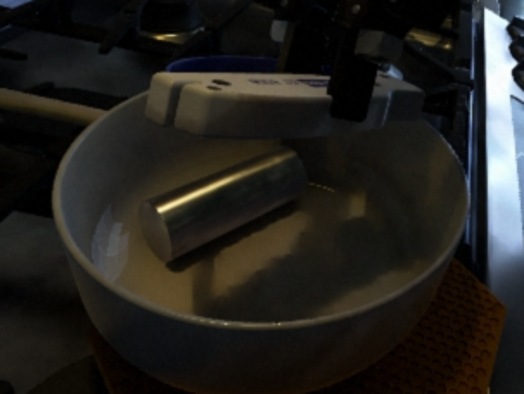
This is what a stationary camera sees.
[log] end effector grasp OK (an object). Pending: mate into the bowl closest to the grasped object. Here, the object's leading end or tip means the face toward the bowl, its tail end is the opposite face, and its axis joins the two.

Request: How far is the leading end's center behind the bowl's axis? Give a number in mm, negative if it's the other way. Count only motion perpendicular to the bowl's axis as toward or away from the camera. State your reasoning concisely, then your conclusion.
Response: Leading end at (296, 111), bowl at (283, 162)
Gap along the axis ≈ 23.1 mm
Pushed straight in, it lands at (291, 152)
Its miss has a component of 10.2 px away from the viewer
Scale that way ≈ 1.28 px/mm
Offset = 10.2 / 1.28 = 8.0 mm
Answer: 8.0
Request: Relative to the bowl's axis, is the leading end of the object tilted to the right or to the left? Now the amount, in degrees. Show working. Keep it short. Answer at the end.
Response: Leading end at (296, 111)
10 mm back along its center line: (301, 90)
If it were straight, that would be at (298, 92)
The difference has a component of 2.7 px to the right
At about 2.27 px/mm, that's 2.7 / 2.27 = 1.2 mm
Its tail end leans asin(1.2 / 10) = 7° that way, so its leading end points to the left
Answer: Left, 7°
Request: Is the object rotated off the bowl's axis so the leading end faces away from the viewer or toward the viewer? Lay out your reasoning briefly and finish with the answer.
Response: If it were straight, the object would be seen about 58° from end-on
It's seen about 75° from end-on
Its tail end leans 75 - 58 = 17° away from the viewer, so its leading end points toward the viewer
Answer: Toward
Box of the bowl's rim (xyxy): [61, 74, 464, 320]
